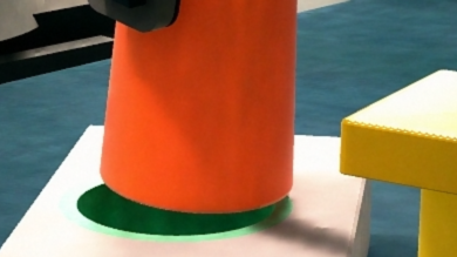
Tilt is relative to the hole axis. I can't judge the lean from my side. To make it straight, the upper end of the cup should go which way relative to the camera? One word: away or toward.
away

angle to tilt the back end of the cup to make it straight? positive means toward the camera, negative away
-4°

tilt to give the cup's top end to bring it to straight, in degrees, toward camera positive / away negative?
-4°

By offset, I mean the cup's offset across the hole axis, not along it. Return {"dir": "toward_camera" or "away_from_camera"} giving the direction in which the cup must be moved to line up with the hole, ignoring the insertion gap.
{"dir": "toward_camera"}

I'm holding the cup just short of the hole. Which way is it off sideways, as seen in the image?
Right.

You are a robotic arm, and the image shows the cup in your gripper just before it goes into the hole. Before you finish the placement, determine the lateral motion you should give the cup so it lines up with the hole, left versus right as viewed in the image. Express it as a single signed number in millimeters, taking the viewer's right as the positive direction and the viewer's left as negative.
-4.7 mm

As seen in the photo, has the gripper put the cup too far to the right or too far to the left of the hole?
It has put it too far to the right.

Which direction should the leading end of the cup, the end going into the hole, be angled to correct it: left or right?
right
